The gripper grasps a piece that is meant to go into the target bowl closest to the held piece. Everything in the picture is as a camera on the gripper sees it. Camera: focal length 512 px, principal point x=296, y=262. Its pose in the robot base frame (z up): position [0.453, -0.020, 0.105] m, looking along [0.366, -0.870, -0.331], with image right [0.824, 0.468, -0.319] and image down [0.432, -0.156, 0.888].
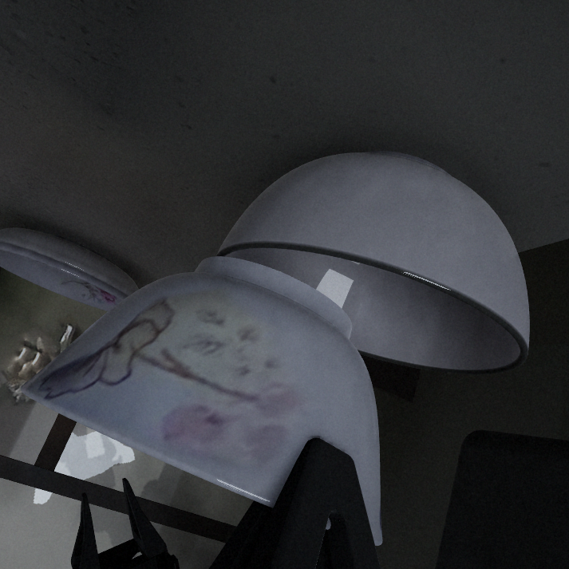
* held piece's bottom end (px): x=275, y=298
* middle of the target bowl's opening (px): x=359, y=320
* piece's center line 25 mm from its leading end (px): x=246, y=364
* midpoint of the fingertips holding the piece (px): x=323, y=446
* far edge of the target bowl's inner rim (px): x=340, y=347
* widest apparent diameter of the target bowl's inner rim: 313 px
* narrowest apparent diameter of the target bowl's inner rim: 85 px
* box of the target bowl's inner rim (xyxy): [219, 249, 520, 373]
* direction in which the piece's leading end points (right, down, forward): [0.37, -0.85, 0.37]
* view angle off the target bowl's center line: 75 degrees
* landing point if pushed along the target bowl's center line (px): x=278, y=290
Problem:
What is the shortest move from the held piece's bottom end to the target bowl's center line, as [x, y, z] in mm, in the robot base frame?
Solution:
[28.7, 11.0, 0.0]
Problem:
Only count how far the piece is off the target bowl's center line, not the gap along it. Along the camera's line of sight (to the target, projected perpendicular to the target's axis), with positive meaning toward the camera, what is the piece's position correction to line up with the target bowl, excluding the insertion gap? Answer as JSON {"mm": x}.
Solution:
{"mm": -3.2}
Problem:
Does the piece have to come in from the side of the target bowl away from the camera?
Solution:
No
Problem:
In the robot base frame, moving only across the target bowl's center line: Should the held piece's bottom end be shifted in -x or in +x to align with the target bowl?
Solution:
+x
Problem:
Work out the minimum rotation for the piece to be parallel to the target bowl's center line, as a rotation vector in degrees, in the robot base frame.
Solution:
[1, 4, 0]
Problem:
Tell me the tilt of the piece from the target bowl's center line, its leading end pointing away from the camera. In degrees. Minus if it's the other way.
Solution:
2
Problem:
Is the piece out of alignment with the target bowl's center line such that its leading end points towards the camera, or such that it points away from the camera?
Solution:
away
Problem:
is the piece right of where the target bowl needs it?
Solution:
no
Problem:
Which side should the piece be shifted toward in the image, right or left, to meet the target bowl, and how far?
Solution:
Right, 30.6 mm
